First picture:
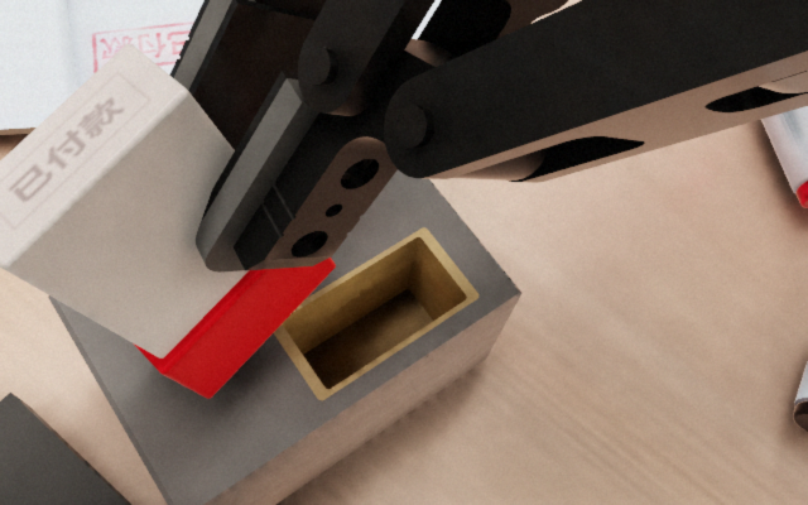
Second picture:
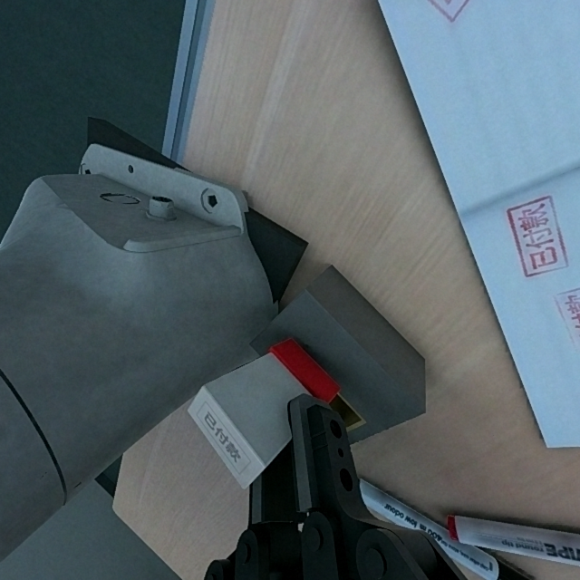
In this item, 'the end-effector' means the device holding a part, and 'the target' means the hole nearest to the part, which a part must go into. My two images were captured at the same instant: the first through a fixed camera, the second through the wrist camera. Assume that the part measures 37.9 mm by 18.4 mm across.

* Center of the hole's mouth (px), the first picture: (375, 309)
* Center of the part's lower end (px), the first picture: (247, 306)
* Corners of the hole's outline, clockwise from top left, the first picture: (279, 321), (419, 235), (468, 298), (327, 390)
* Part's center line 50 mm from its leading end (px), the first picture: (126, 200)
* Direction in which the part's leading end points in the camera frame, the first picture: [0.20, 0.39, 0.90]
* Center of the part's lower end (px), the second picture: (306, 372)
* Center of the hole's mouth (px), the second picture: (327, 401)
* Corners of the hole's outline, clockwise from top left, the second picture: (296, 384), (315, 371), (362, 420), (339, 431)
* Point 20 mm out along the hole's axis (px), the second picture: (316, 427)
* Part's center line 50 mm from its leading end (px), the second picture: (250, 414)
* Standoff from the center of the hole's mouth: 10.3 mm
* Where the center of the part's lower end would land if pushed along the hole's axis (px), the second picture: (312, 362)
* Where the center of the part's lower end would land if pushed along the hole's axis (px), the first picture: (251, 322)
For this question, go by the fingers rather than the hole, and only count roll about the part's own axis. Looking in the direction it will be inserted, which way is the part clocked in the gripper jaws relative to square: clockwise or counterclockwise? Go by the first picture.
Counterclockwise
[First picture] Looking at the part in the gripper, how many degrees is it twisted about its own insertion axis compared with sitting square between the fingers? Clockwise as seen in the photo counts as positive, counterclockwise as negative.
-16.2°
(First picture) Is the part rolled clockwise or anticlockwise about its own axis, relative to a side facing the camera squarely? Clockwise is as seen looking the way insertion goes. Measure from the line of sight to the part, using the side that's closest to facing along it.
Clockwise
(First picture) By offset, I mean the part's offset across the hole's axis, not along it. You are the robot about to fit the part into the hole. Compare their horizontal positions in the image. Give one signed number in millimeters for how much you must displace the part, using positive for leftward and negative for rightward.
-27.9 mm
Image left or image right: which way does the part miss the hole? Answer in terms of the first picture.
Image left
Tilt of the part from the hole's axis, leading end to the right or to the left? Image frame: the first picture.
Right
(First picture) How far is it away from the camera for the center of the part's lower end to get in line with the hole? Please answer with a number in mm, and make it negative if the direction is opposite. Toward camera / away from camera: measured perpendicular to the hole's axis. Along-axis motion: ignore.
+1.1
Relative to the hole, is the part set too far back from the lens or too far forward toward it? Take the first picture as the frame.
Too far forward toward the lens, 1.1 mm.
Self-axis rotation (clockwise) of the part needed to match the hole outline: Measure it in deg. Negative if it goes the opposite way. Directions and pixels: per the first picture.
+10.7
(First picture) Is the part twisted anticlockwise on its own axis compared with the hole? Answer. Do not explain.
Yes
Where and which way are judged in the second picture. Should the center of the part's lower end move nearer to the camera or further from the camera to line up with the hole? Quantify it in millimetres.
Further, 21.0 mm
